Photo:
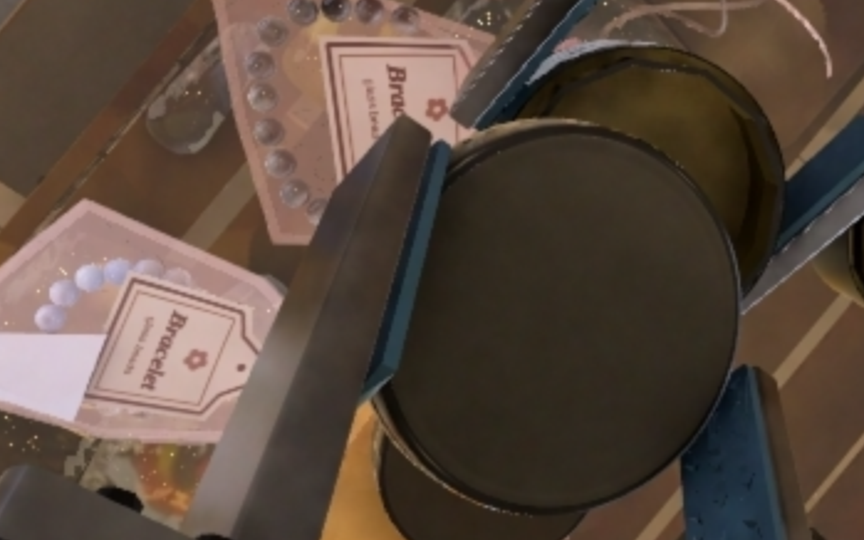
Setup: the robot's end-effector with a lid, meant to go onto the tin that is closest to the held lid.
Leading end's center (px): (551, 313)
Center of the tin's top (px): (649, 204)
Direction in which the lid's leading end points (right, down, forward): [-0.43, -0.09, 0.90]
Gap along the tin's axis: 30.0 mm
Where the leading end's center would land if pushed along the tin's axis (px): (527, 274)
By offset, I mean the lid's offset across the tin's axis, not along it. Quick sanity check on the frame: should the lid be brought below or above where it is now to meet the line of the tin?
Above
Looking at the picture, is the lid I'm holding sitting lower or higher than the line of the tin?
lower
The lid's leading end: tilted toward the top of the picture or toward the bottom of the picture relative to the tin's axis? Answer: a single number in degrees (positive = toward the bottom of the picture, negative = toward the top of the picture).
5
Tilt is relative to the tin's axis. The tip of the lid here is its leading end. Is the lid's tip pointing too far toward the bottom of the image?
Yes
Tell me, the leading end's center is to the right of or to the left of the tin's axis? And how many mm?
Left, 25.3 mm
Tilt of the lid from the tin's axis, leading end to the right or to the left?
Left
